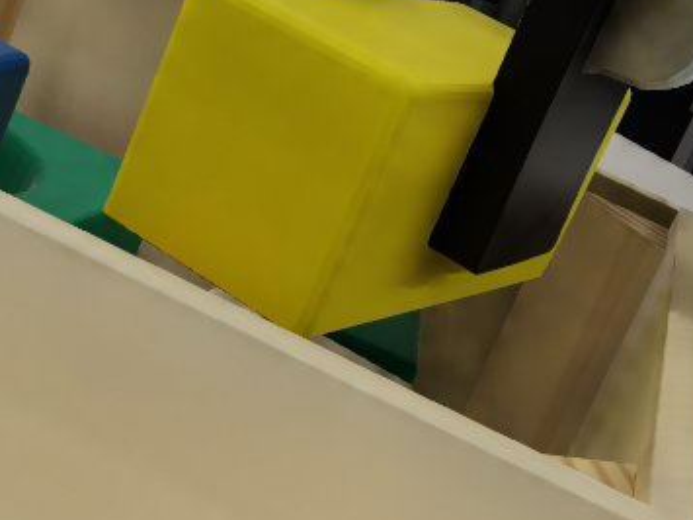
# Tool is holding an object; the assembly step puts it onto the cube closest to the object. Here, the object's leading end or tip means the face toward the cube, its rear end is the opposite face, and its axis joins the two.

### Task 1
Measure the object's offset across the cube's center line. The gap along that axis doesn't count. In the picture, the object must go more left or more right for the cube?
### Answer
More left
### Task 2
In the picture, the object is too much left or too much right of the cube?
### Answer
Too much right
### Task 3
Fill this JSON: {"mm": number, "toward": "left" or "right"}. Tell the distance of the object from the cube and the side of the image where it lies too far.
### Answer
{"mm": 2.4, "toward": "right"}
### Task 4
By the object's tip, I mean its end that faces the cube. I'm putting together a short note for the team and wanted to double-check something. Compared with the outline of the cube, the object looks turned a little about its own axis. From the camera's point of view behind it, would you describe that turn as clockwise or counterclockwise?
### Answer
Clockwise
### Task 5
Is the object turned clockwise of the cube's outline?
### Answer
Yes.
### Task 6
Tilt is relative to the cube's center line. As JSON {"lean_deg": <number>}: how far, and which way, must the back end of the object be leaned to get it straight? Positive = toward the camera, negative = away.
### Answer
{"lean_deg": -2}
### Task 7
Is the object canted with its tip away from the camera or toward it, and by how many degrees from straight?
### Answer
Tip away from the camera, 2°
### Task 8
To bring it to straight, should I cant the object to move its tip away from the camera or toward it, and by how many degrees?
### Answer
Tip toward the camera, 2°
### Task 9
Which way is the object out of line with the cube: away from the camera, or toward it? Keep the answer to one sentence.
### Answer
It is out of line toward the camera.
